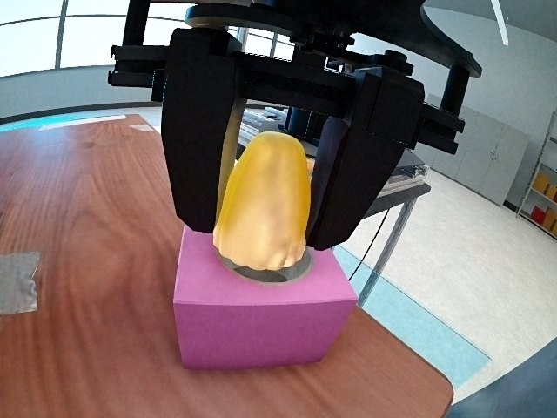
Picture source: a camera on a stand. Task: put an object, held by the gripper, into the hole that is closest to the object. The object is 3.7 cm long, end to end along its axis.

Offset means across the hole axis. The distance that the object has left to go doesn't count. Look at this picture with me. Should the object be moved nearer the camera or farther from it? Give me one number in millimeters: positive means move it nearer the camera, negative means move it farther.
-1.1 mm
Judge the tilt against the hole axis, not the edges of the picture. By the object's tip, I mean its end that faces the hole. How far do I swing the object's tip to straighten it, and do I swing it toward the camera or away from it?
5°, away from the camera
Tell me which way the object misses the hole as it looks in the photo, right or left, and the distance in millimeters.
Left, 2.7 millimeters
